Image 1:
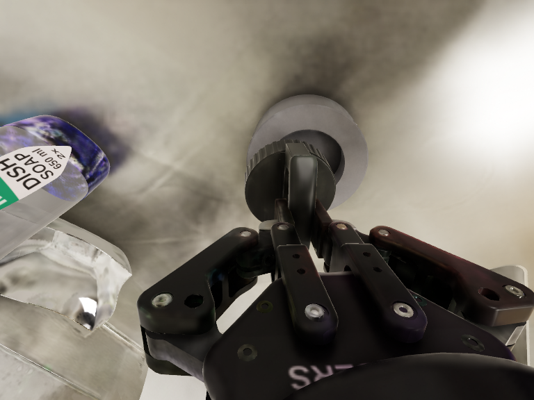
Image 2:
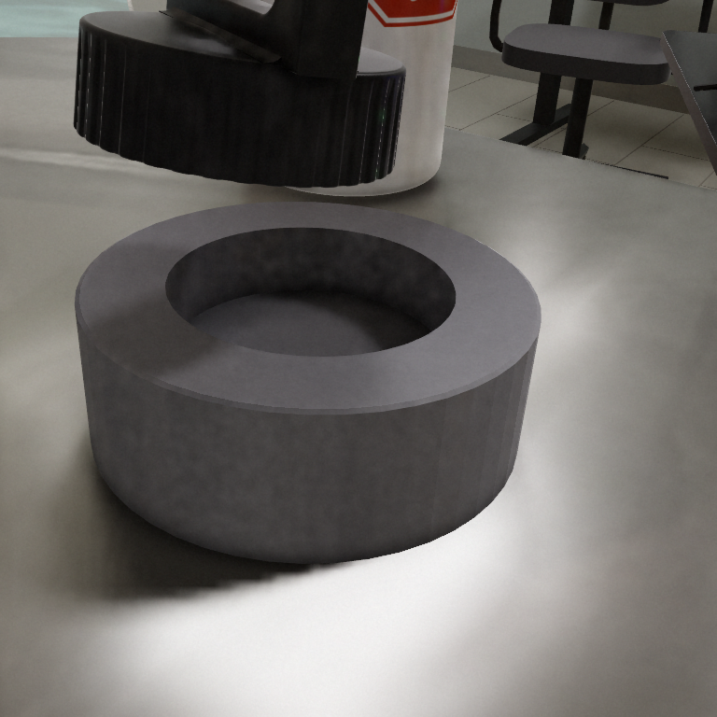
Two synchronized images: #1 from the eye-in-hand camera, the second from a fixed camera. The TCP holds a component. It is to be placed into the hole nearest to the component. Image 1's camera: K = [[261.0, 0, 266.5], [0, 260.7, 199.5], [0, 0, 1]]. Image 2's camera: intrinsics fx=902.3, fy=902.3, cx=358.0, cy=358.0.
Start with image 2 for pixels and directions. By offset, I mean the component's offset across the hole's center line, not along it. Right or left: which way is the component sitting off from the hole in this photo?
left
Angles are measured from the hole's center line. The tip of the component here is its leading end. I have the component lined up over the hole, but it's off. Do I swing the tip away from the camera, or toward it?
Away from the camera.
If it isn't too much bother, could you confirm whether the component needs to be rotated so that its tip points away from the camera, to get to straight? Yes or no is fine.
Yes
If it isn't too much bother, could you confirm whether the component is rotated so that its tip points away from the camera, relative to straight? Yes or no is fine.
No
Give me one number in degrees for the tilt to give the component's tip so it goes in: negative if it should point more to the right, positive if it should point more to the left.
-6°
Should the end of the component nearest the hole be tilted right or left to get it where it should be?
right
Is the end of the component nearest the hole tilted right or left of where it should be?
left
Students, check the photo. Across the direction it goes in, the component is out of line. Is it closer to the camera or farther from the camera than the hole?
Closer
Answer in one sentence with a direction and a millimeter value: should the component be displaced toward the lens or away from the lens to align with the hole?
It should be displaced 3.3 mm away from the lens.
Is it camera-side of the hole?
Yes.
